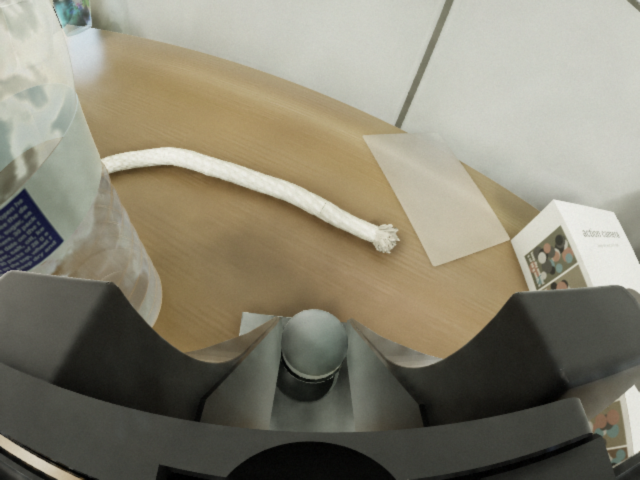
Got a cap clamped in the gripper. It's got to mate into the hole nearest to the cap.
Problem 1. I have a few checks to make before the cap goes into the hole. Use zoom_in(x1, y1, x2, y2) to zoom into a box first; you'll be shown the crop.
zoom_in(180, 270, 370, 460)
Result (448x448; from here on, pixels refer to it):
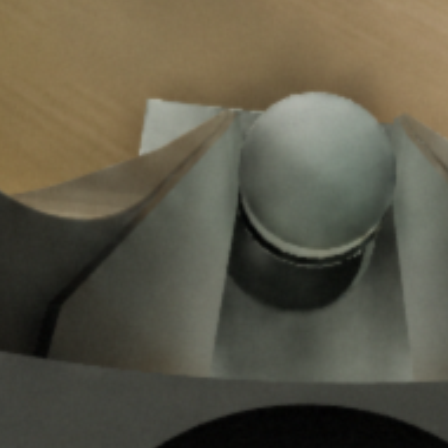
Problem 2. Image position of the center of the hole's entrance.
(296, 230)
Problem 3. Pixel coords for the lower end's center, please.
(312, 188)
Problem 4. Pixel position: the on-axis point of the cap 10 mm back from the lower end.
(317, 173)
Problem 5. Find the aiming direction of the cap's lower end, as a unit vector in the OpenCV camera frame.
[-0.12, 0.57, 0.82]
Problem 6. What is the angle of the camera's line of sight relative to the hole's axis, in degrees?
13 degrees
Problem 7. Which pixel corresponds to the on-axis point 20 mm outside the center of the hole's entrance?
(312, 208)
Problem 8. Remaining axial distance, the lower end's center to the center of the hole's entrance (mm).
Unclear from nearly end-on: probably 0 to 9 mm. A side view would help.
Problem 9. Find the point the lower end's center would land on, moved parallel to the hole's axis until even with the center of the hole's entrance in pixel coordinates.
(310, 190)
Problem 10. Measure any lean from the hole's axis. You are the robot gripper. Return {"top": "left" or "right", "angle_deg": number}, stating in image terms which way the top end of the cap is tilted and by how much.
{"top": "left", "angle_deg": 3}
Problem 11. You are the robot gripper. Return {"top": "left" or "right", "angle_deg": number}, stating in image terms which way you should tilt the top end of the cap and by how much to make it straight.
{"top": "right", "angle_deg": 3}
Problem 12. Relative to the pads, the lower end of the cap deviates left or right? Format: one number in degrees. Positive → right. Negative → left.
-5
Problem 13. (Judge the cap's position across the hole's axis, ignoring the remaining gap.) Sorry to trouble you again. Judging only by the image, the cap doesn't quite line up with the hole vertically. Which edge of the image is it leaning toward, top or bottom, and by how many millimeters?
Top, 8 mm
